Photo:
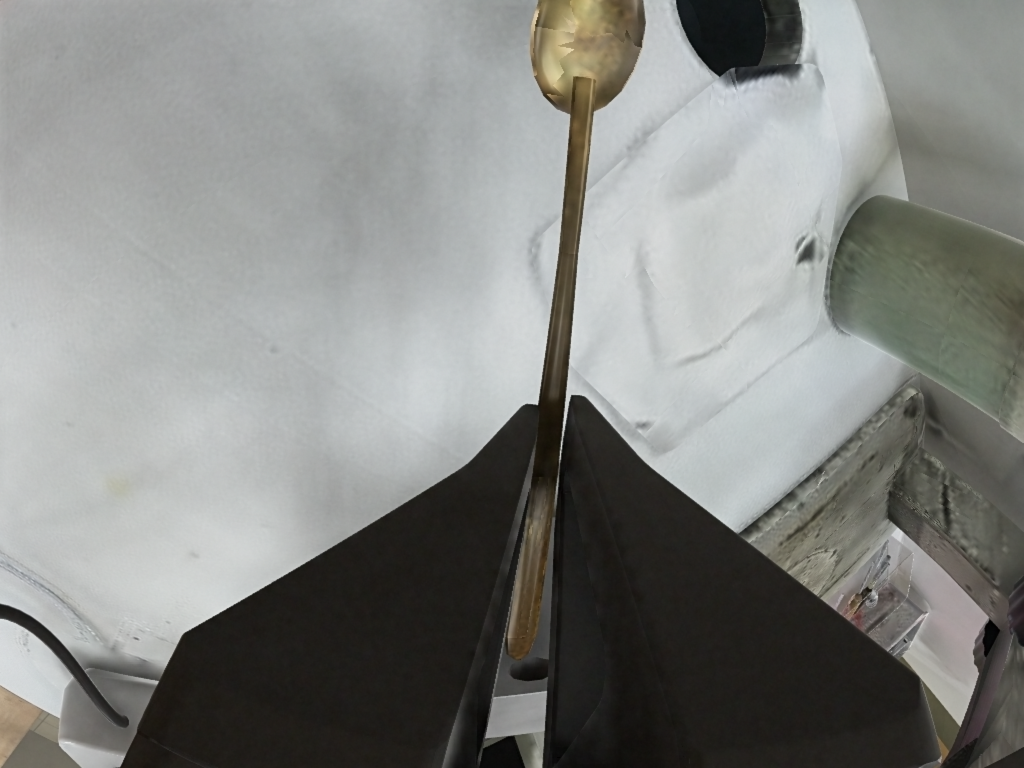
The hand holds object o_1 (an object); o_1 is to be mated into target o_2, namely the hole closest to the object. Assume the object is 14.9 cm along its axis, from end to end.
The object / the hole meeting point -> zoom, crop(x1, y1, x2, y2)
crop(460, 590, 590, 720)
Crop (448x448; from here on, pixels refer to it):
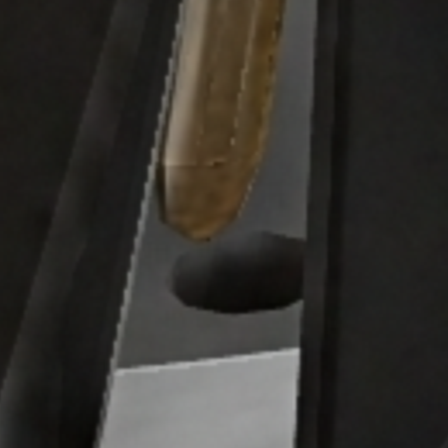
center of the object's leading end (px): (197, 233)
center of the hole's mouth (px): (249, 272)
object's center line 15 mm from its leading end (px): (216, 106)
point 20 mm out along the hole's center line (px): (280, 138)
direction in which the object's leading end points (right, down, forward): [-0.08, 0.93, 0.35]
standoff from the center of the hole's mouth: 0.005 m
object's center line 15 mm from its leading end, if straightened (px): (216, 128)
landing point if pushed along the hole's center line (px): (191, 265)

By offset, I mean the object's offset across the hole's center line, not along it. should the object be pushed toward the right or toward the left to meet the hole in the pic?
toward the right

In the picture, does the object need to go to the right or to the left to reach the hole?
It needs to go to the right.

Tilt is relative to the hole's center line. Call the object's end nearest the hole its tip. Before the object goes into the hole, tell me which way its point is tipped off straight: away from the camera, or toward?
Toward

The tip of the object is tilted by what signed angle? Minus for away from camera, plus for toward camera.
+8°
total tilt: 8°
